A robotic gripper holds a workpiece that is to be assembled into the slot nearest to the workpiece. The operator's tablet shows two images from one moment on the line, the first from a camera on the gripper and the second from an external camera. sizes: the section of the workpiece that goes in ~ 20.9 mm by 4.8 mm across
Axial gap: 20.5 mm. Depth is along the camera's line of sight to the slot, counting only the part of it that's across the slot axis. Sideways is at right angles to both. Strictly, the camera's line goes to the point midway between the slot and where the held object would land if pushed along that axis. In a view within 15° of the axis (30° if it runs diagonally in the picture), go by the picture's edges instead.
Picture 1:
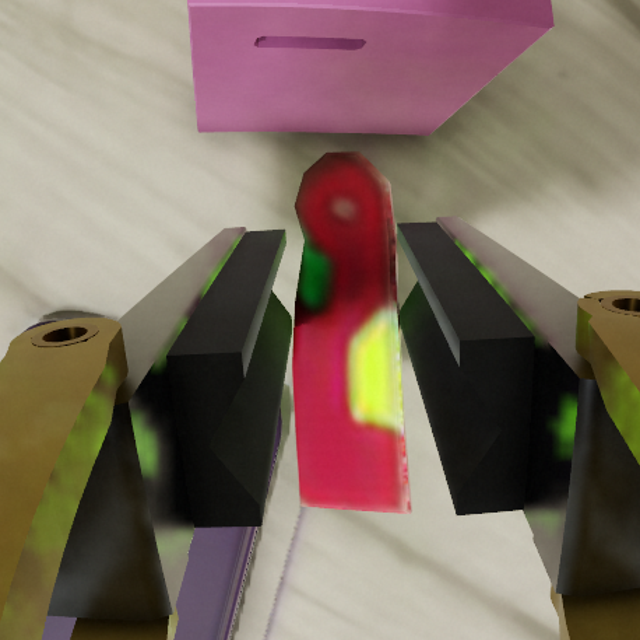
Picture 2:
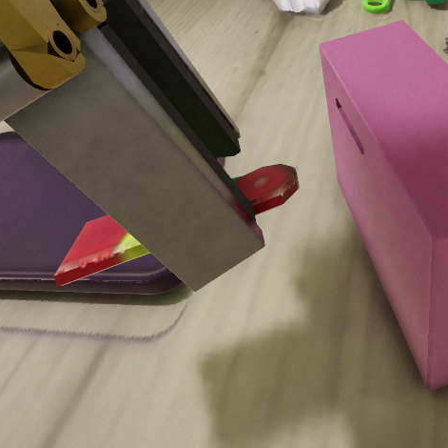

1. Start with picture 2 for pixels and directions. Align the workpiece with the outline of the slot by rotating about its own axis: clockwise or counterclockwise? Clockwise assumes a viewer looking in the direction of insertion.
Clockwise
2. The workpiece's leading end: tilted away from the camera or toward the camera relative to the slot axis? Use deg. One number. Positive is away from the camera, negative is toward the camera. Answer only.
0
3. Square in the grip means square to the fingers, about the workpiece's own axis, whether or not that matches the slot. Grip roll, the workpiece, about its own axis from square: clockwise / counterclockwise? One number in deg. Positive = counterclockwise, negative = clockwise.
20
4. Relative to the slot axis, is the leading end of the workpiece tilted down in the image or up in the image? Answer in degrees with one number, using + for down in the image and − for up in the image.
-1
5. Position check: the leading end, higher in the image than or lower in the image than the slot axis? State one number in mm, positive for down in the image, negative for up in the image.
9.6
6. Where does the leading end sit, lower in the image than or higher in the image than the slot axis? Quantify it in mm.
Lower, 9.6 mm
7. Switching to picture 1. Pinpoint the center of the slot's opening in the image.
(310, 42)
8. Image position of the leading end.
(341, 152)
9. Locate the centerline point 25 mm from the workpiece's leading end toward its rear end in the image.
(347, 277)
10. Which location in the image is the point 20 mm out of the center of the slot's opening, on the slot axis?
(312, 140)
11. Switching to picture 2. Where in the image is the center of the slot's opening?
(348, 125)
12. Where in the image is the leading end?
(298, 176)
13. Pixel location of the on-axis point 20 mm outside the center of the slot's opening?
(290, 143)
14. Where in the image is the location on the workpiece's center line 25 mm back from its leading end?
(222, 202)
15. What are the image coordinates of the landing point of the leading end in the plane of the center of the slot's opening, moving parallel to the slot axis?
(359, 156)
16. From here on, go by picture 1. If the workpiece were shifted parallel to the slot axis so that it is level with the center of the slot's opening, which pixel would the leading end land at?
(338, 57)
